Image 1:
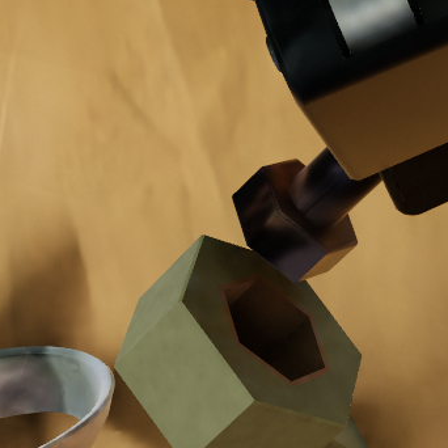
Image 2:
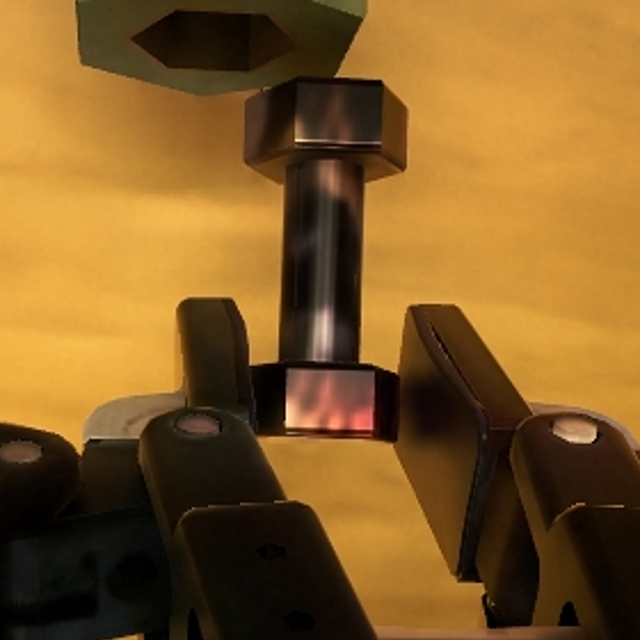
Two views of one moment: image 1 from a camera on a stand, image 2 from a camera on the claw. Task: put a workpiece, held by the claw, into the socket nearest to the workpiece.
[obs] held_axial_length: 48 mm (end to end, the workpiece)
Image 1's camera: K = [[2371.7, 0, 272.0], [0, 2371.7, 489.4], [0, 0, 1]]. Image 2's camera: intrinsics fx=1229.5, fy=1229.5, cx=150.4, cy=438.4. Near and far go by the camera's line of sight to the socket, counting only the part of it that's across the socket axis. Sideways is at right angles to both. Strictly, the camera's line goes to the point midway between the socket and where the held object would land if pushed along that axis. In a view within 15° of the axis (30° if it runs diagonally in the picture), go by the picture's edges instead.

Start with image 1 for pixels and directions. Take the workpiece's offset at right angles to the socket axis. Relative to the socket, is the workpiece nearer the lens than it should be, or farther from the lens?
Farther

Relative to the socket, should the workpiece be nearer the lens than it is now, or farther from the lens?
Nearer

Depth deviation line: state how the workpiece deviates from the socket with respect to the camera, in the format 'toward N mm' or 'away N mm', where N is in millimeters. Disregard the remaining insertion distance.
away 11.0 mm

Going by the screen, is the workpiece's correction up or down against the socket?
The correction is down on the screen.

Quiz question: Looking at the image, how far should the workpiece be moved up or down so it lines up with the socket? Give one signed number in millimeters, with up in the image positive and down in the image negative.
-11.6 mm
